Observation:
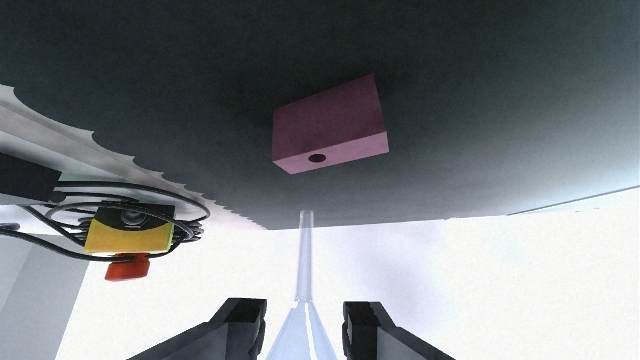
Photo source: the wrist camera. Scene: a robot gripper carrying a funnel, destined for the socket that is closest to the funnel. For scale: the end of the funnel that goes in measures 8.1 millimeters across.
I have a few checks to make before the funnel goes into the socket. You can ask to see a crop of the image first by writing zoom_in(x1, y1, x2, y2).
zoom_in(230, 110, 450, 330)
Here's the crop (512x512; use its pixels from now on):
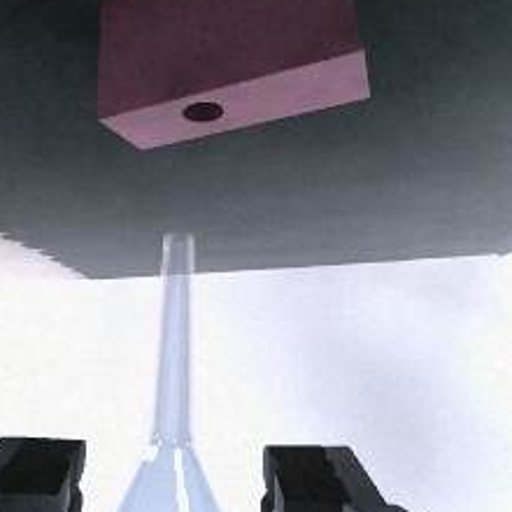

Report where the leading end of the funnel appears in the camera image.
(179, 236)

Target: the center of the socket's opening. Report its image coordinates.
(203, 112)

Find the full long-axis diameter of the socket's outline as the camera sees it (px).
42

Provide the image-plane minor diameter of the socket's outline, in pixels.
20

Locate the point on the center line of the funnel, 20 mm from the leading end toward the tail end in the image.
(175, 338)

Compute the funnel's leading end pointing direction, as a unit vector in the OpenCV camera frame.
[0.00, -0.85, 0.53]

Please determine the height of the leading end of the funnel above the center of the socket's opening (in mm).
31.7

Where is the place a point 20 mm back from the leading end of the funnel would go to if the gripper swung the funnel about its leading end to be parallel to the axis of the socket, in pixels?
(182, 340)

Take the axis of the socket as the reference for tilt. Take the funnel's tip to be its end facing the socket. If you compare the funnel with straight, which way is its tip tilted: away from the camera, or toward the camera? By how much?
Away from the camera, 10 degrees

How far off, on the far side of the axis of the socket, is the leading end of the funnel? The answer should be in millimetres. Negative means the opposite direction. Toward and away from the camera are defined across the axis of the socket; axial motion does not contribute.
-5.1

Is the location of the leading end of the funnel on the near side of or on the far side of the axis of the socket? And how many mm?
5.1 mm to the near side

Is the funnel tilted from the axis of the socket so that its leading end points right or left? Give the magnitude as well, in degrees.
3° right
